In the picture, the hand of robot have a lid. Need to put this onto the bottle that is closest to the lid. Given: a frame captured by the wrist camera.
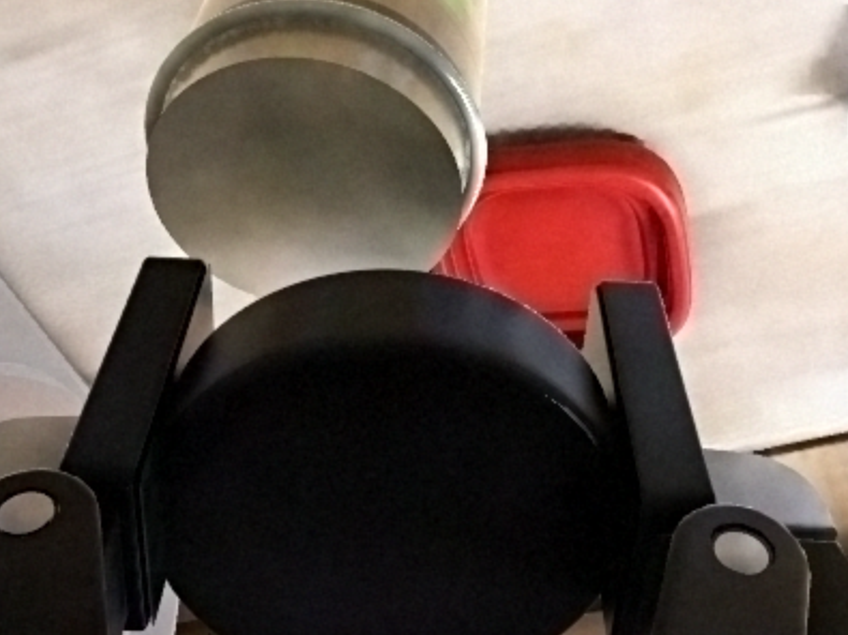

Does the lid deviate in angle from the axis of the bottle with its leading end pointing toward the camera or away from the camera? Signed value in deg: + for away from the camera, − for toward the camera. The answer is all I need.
+9

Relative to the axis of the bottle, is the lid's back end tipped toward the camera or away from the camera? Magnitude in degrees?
9 degrees toward

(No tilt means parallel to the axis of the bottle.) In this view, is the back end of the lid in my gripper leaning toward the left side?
No

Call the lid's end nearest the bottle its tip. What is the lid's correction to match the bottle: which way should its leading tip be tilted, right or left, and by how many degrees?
Right, 2 degrees

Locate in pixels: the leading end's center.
(390, 452)

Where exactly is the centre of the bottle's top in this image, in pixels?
(304, 192)

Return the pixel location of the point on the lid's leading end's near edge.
(431, 270)

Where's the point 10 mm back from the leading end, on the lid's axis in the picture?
(386, 521)

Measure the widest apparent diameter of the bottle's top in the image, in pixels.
320

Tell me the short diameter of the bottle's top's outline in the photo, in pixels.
244

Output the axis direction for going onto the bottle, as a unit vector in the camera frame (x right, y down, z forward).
[0.07, -0.57, 0.82]

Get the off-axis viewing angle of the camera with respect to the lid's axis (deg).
43

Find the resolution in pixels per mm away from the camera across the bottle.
5.5

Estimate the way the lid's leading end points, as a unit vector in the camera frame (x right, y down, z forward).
[0.00, -0.45, 0.89]

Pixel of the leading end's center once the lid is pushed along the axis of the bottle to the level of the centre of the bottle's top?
(421, 212)

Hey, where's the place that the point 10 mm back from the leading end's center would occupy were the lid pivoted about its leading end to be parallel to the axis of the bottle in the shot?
(380, 530)
